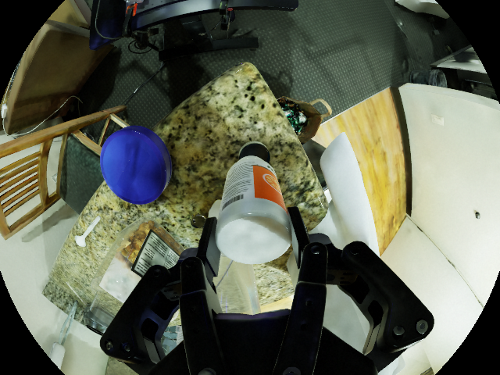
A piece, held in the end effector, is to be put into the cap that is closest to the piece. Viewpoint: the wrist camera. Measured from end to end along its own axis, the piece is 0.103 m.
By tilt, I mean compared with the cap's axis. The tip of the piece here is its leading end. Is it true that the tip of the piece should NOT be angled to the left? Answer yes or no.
no
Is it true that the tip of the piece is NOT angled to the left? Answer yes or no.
yes
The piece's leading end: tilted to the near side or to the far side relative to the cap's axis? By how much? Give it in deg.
Near side, 2 degrees
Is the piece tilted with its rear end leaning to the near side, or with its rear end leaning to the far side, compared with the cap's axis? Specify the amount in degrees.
Far side, 2 degrees
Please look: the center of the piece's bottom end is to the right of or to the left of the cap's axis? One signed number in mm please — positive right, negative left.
-8
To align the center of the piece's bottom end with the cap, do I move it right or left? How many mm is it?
Right, 8 mm
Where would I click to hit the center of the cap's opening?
[254, 158]
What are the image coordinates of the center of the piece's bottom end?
[251, 171]
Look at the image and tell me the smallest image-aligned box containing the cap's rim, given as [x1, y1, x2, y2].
[240, 144, 269, 172]
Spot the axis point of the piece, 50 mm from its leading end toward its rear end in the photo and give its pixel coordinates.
[252, 196]
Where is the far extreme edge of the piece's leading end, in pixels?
[254, 185]
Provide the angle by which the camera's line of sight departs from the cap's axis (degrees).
19 degrees
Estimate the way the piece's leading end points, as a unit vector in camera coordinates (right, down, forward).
[-0.01, -0.51, 0.86]
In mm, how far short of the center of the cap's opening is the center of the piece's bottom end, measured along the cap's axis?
Can't tell exactly at this size: about 25 to 49 mm. A closer look would settle it.
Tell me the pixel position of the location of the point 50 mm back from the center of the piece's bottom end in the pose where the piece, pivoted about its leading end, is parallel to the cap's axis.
[255, 193]
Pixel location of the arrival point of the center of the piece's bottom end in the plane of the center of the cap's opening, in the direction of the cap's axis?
[249, 161]
